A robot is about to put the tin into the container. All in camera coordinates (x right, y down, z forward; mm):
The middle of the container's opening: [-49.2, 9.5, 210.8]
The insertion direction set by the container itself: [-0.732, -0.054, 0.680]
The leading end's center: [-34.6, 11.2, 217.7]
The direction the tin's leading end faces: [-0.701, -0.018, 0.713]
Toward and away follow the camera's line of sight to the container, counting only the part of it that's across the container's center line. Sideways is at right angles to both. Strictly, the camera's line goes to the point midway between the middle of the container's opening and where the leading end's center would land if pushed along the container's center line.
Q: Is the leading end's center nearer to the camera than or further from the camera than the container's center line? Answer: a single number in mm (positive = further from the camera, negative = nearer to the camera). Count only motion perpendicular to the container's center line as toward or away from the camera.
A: 15.1

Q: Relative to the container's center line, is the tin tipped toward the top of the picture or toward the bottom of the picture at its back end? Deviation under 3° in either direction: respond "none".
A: none

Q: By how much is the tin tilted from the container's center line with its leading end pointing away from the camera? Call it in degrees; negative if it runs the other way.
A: 3
